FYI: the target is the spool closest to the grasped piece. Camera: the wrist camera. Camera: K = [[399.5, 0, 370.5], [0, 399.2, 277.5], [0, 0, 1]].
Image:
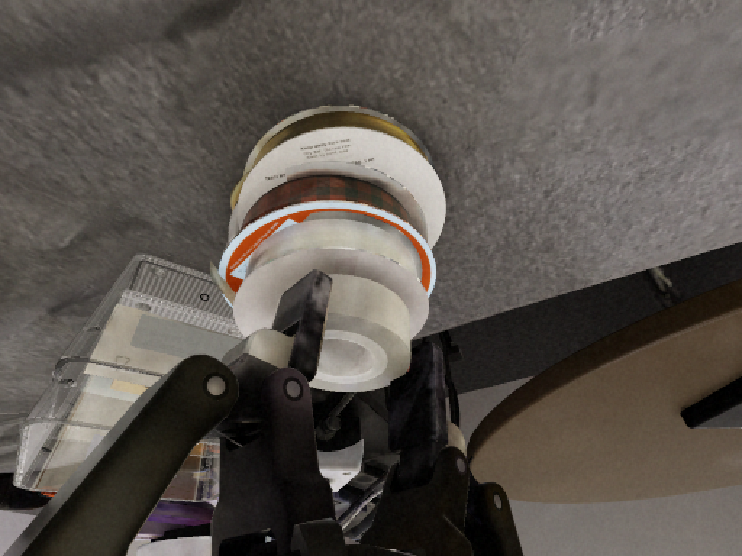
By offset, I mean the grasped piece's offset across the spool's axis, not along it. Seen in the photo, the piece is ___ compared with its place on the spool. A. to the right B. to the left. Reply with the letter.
A

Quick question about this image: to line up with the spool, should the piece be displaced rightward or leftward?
It should be displaced leftward.

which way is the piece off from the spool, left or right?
right

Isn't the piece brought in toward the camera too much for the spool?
Yes

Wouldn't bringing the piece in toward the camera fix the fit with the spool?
No

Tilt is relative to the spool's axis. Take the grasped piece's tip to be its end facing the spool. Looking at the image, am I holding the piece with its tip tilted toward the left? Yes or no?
No

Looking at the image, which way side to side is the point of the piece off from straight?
Right
